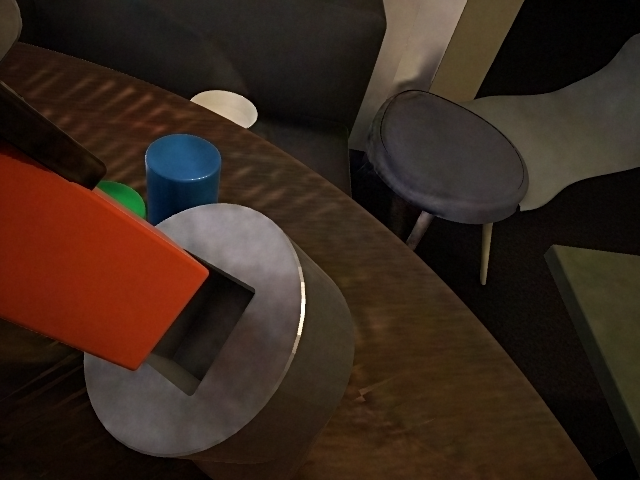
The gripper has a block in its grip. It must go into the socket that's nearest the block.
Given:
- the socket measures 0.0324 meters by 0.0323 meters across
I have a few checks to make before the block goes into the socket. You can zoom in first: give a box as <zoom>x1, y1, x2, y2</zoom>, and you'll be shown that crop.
<zoom>0, 100, 370, 470</zoom>
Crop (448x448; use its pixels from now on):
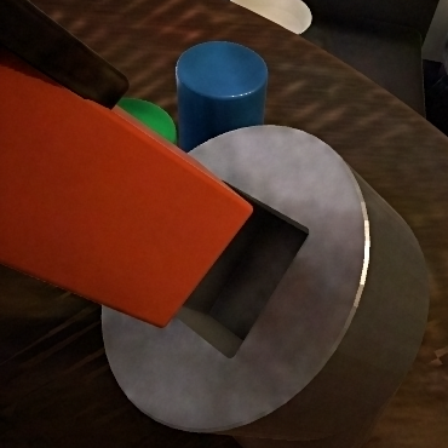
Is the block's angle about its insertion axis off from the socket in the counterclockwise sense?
No.
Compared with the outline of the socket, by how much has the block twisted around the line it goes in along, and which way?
Clockwise, 6°.
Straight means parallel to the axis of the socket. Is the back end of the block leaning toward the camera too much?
No
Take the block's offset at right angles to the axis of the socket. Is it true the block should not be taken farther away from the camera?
Yes
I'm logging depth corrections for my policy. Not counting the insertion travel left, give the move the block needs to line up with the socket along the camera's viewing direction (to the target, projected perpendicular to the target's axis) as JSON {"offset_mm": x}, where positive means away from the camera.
{"offset_mm": -2.1}
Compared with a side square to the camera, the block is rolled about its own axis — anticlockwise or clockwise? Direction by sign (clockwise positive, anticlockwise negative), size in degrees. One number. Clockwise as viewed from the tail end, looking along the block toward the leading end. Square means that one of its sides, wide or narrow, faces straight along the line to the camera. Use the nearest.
+10
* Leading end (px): (183, 238)
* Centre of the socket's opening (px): (224, 262)
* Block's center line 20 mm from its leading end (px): (105, 195)
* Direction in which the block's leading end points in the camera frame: [0.52, 0.49, 0.70]
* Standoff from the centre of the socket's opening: 13.2 mm
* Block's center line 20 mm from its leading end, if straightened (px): (114, 204)
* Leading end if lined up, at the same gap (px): (188, 244)
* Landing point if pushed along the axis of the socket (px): (220, 256)
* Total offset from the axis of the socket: 2.2 mm
